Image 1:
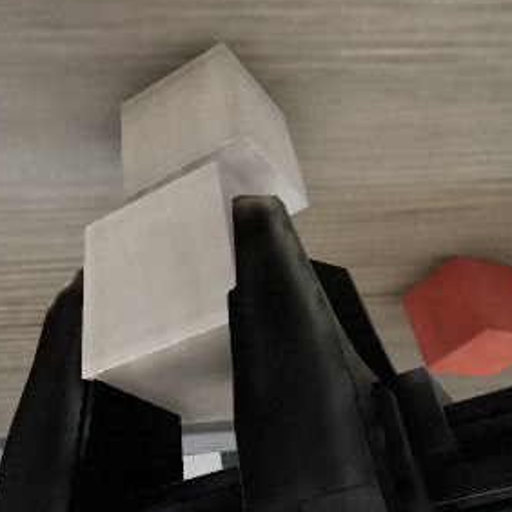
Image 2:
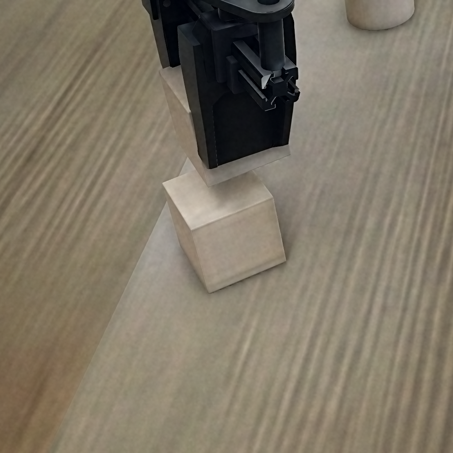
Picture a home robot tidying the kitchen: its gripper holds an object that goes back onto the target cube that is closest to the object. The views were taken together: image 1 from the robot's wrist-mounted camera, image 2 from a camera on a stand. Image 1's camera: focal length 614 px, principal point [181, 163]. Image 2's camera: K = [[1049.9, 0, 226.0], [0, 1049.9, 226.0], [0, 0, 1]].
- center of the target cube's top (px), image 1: [219, 203]
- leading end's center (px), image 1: [192, 230]
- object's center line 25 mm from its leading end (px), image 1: [207, 357]
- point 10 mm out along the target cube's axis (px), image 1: [225, 242]
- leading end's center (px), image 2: [233, 149]
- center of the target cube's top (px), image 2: [216, 189]
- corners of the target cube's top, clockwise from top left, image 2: [161, 182], [239, 151], [273, 196], [190, 230]
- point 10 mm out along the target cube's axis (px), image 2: [210, 164]
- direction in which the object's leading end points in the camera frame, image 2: [0.19, 0.75, 0.63]
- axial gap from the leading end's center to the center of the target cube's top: 1.11 cm
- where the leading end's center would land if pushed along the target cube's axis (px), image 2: [239, 176]
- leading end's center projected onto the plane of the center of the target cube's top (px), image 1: [187, 185]
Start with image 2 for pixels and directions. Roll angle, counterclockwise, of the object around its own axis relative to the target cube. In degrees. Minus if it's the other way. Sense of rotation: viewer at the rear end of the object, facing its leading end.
-1
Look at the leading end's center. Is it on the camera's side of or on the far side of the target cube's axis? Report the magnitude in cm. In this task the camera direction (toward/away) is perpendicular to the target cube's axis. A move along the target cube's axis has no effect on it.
far side, 0.39 cm
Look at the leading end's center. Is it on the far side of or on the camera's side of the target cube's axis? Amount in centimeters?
far side, 0.39 cm
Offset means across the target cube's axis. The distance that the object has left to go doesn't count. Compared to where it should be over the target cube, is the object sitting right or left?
right
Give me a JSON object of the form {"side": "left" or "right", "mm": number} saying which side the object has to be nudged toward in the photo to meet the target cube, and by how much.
{"side": "left", "mm": 8.5}
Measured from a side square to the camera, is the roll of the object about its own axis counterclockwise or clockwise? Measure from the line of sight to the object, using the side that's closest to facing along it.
counterclockwise
